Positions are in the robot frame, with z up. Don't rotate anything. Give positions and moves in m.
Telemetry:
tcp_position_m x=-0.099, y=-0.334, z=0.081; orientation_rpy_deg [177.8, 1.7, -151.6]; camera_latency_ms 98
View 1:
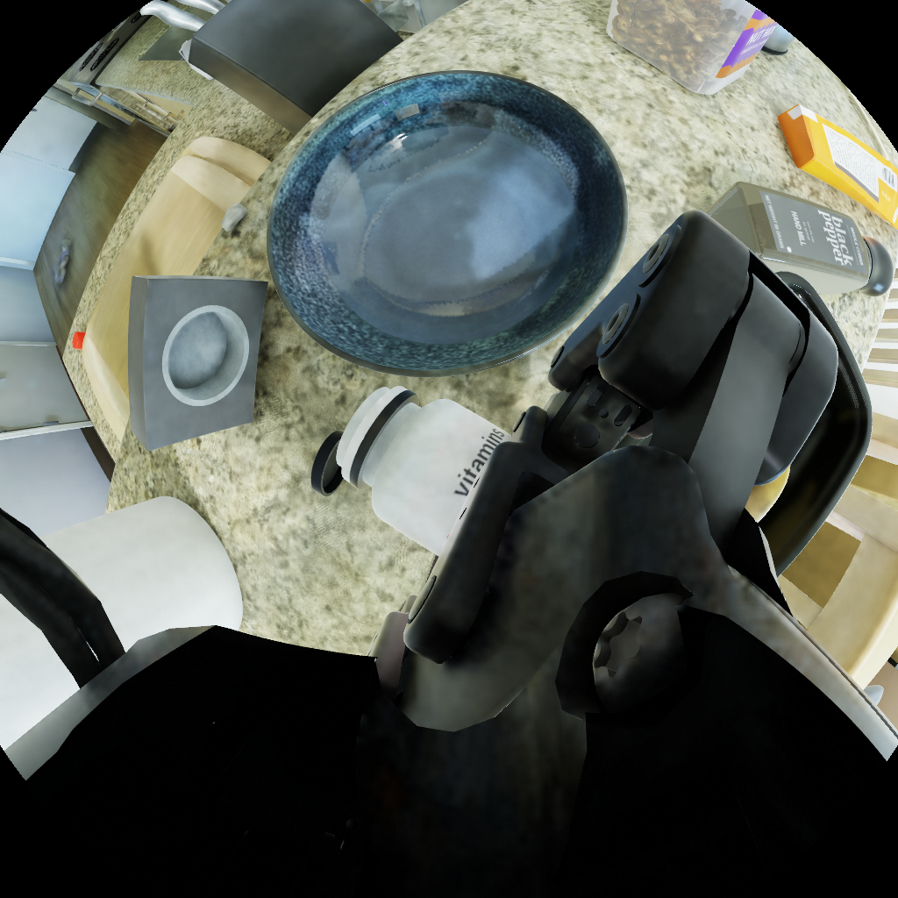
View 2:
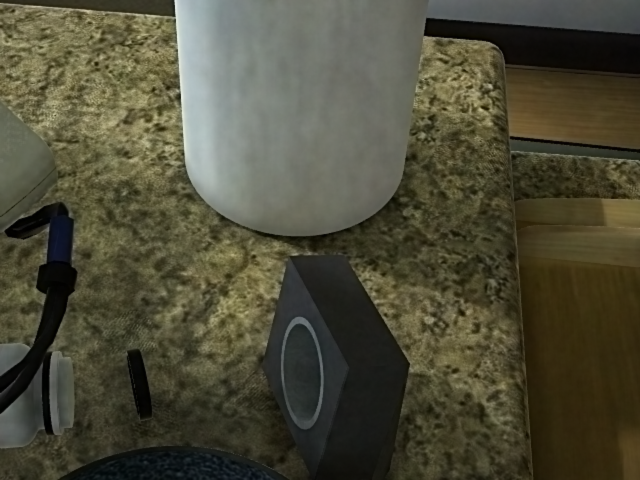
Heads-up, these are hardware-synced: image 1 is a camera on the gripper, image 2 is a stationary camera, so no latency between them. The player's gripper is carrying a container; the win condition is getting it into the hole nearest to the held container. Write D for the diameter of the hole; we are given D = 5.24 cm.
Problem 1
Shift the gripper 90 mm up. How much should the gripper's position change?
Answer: x=0.000, y=0.000, z=0.090
